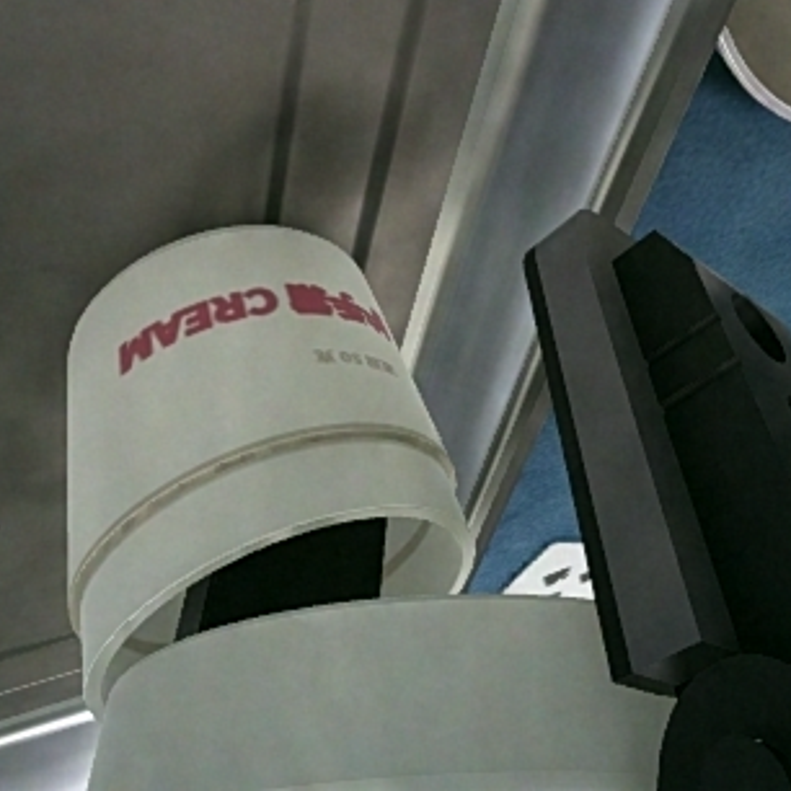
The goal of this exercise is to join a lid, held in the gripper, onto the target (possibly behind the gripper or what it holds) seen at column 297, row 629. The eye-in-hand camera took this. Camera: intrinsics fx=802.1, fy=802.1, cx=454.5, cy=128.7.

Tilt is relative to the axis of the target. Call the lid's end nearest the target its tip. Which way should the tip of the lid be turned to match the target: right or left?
Left
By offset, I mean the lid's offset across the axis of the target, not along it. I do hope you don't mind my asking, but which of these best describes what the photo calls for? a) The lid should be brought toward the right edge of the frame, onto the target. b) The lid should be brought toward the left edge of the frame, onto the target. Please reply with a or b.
b
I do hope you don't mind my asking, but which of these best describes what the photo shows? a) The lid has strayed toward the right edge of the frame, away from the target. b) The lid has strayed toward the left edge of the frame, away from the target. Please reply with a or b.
a
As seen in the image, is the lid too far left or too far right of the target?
Too far right
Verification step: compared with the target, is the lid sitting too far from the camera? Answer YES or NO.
NO
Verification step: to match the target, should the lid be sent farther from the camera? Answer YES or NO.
YES
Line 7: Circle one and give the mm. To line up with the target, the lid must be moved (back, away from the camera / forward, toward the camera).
Back, away from the camera, 22.9 mm
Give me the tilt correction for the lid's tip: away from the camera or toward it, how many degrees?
Away from the camera, 4°
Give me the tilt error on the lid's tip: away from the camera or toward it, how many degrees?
Toward the camera, 4°
